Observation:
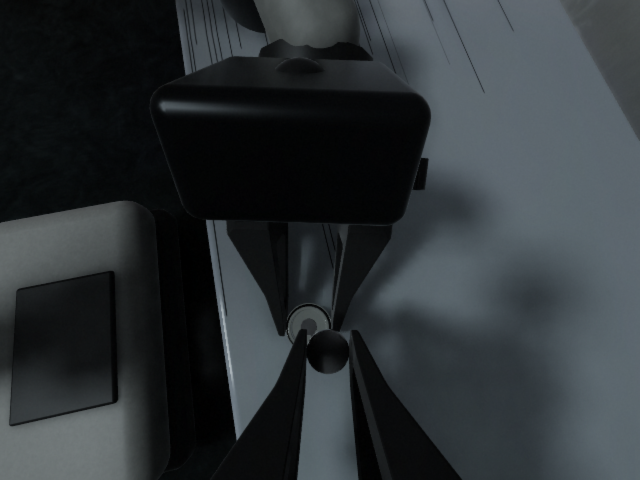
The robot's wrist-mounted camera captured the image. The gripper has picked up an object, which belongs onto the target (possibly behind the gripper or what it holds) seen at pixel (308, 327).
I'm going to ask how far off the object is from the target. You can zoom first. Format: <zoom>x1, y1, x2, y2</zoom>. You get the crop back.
<zoom>280, 260, 400, 380</zoom>
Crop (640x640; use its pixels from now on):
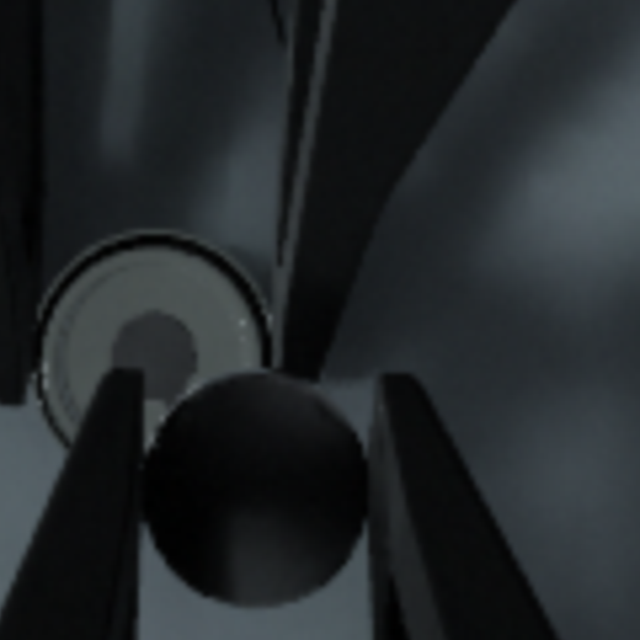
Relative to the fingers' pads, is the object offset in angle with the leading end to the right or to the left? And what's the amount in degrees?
Unclear from this view: probably between 24 degrees left and 11 degrees right. A closer look or another angle would help.
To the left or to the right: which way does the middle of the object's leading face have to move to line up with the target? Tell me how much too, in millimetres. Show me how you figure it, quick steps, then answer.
Leading end at [254, 480], target at [151, 361]
Gap along the axis ≈ 35.3 mm
Pushed straight on, it lands at [242, 430]
Its miss has a component of 90.9 px to the right
Scale that way ≈ 8.82 px/mm
Offset = 90.9 / 8.82 = 10.3 mm
Final answer: Left, 10.3 mm
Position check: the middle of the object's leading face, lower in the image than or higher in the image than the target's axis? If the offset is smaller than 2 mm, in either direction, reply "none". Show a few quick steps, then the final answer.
Leading end at [254, 480], target at [151, 361]
Gap along the axis ≈ 35.3 mm
Pushed straight on, it lands at [242, 430]
Its miss has a component of 69.6 px toward the bottom of the picture
Scale that way ≈ 9.3 px/mm
Offset = 69.6 / 9.3 = 7.5 mm
Final answer: Lower
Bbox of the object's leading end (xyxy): [142, 365, 366, 597]
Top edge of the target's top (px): [152, 246]
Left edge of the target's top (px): [40, 361]
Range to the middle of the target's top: 17.3 cm
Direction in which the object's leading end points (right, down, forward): [-0.01, 0.11, 0.99]
